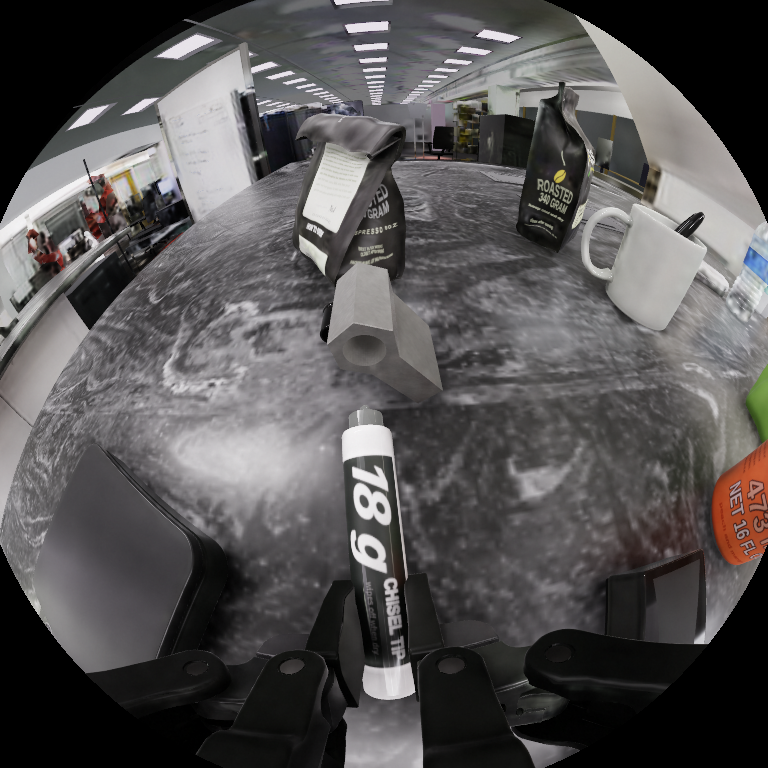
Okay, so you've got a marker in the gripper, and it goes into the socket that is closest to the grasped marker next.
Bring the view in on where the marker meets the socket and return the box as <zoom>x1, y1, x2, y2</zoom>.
<zoom>210, 300, 540, 630</zoom>
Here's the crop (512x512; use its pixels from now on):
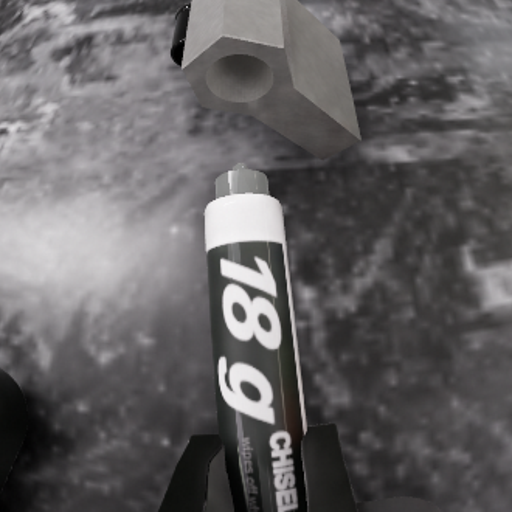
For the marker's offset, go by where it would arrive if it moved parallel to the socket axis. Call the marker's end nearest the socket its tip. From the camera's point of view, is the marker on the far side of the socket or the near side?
The far side
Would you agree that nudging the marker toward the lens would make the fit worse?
No
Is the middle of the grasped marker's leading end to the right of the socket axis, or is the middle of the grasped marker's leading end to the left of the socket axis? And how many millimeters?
0 mm
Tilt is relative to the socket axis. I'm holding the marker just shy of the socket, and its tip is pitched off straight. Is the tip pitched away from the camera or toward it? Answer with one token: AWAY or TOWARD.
TOWARD
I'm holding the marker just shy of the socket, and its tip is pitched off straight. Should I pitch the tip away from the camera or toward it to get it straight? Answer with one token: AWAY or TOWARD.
AWAY
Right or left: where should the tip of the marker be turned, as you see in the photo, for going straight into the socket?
right
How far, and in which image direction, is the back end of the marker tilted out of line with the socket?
4° to the right
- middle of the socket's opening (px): (239, 79)
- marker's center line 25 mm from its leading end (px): (248, 266)
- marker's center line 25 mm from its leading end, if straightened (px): (240, 261)
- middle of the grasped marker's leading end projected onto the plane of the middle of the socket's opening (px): (240, 84)
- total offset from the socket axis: 2 mm
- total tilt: 9°
